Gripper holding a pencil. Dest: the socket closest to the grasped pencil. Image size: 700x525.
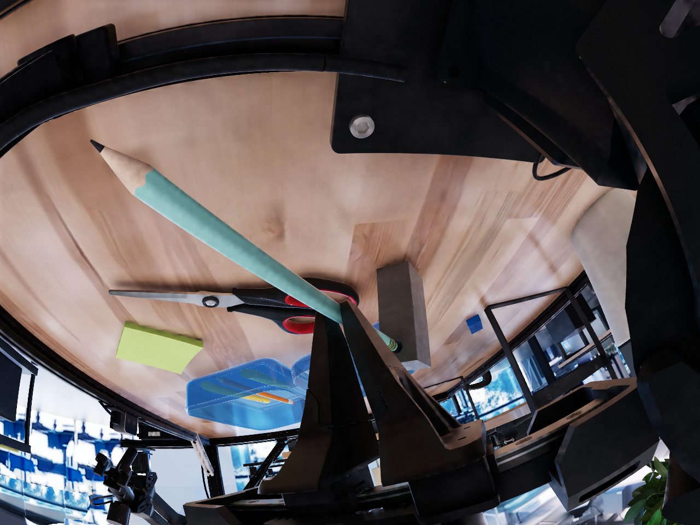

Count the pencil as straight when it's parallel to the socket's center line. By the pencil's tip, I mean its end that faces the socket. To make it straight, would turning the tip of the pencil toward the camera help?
Yes
